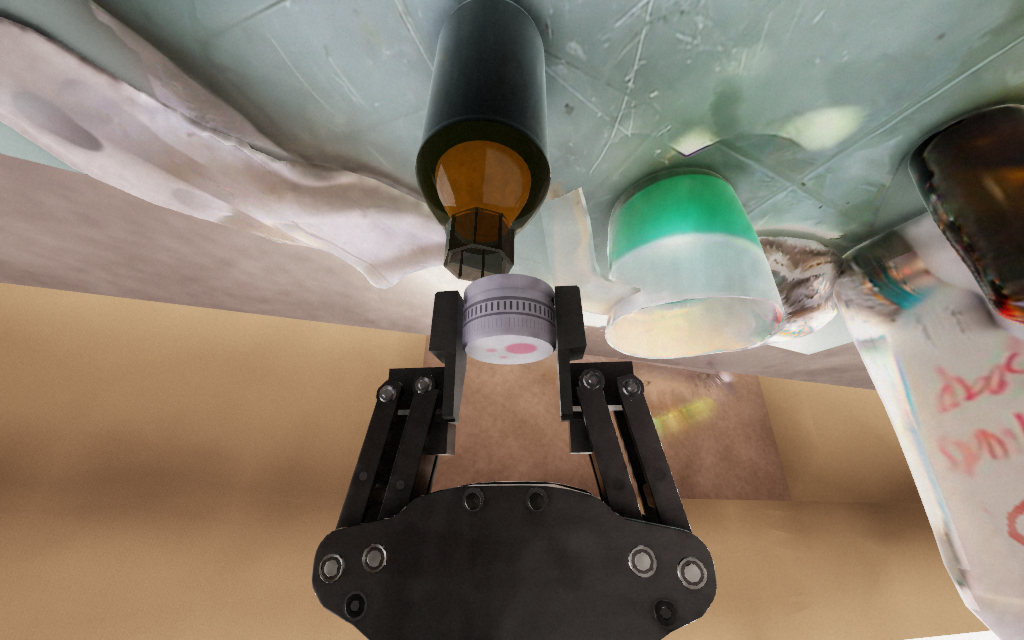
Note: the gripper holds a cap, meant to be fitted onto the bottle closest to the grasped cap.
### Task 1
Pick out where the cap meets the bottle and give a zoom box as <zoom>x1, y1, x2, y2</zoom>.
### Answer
<zoom>350, 110, 600, 360</zoom>
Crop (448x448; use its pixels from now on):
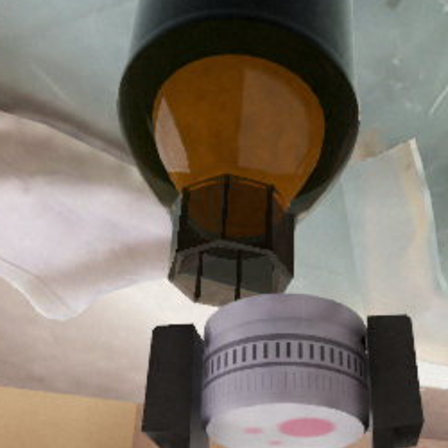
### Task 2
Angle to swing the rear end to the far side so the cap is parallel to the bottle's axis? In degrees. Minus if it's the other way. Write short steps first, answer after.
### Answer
If it were straight, the cap would be seen about 61° from end-on
It's seen about 63° from end-on
Its rear end leans 63 - 61 = 2° to the far side, so its leading end points to the near side
Answer: -2
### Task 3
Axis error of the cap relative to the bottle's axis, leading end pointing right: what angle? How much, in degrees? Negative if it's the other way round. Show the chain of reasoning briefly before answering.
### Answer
Leading end at (285, 334)
10 mm back along its center line: (285, 386)
If it were straight, that would be at (284, 385)
The difference has a component of 1.2 px right
At about 5.77 px/mm, that's 1.2 / 5.77 = 0.2 mm
Its rear end leans asin(0.2 / 10) = 1° that way, so its leading end points left
Answer: -1
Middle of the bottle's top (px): (230, 278)
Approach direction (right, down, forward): [0.02, -0.90, 0.43]
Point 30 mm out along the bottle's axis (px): (221, 429)
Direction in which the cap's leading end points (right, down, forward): [0.00, -0.91, 0.40]
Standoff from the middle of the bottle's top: 11.8 mm
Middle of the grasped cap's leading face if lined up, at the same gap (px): (226, 334)
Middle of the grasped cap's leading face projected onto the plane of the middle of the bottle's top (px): (286, 279)
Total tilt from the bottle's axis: 2°
